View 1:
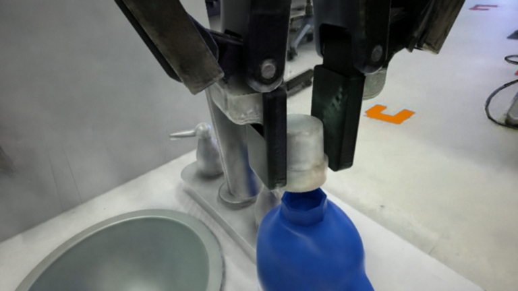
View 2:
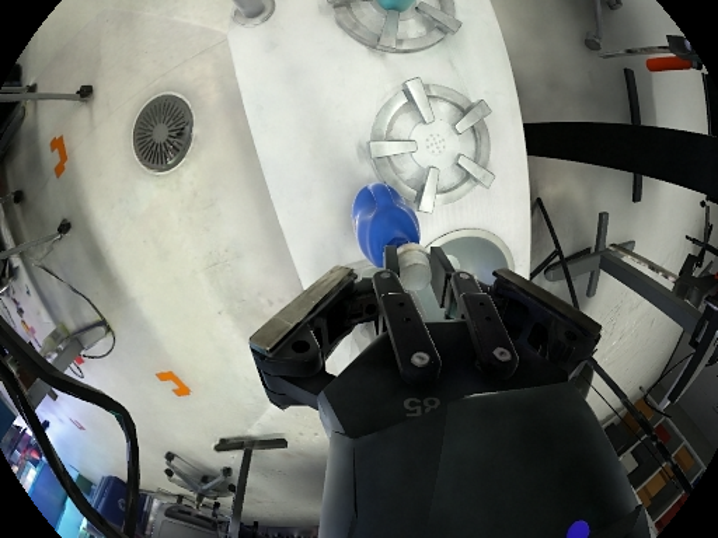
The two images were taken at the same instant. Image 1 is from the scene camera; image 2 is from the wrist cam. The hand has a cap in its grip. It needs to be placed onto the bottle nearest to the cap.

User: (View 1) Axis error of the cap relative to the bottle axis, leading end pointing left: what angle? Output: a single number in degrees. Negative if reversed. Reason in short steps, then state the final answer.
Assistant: Leading end at (296,175)
20 mm back along its center line: (297,131)
If it were straight, that would be at (292,133)
The difference has a component of 5.3 px right
At about 2.66 px/mm, that's 5.3 / 2.66 = 2.0 mm
Its tail end leans asin(2.0 / 20) = 6° that way, so its leading end points left
Answer: +6
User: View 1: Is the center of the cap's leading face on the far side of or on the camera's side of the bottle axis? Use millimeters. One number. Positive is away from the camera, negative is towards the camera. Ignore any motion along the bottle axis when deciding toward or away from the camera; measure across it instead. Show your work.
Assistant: View 1: leading end at (296,175), bottle at (303,197)
View 2: leading end at (410,260), bottle at (401,253)
Let g be the gap along the axis, d the offset away from view 1's camera, and s the offset to the right in view 1
s ≈ -2.5 mm
In view 1 it looks 8.9 mm out along the axis: 0.74 g + 0.67 d + 0.01 s = 8.9
In view 2 it looks 3.1 mm across the axis (right is positive): -0.86 d - 0.5 s = 3.1
Solving: g = 14.0 mm, d = -2.2 mm
Answer: -2.2
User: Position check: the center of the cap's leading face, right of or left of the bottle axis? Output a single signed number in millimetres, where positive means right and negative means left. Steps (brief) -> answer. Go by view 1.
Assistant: Leading end at (296,175), bottle at (303,197)
Gap along the axis ≈ 13.9 mm
Pushed straight on, it lands at (298,200)
Its miss has a component of 5.7 px left
Scale that way ≈ 2.33 px/mm
Offset = 5.7 / 2.33 = 2.4 mm
Answer: -2.4
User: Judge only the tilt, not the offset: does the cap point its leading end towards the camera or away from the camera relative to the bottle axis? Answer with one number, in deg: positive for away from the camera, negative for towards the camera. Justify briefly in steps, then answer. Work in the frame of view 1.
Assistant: Leading end at (296,175)
20 mm back along its center line: (297,131)
If it were straight, that would be at (292,133)
The difference has a component of 2.9 px away from the camera
At about 1.37 px/mm, that's 2.9 / 1.37 = 2.1 mm
Its tail end leans asin(2.1 / 20) = 6° that way, so its leading end points towards the camera
Answer: -6
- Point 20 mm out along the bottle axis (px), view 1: (300,160)
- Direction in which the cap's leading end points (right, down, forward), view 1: [0.02, 0.89, 0.46]
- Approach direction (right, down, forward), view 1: [0.13, 0.83, 0.54]
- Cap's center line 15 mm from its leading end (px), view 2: (413,270)
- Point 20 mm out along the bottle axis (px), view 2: (408,265)
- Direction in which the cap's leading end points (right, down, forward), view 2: [0.05, -0.46, 0.89]
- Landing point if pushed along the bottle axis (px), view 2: (405,252)
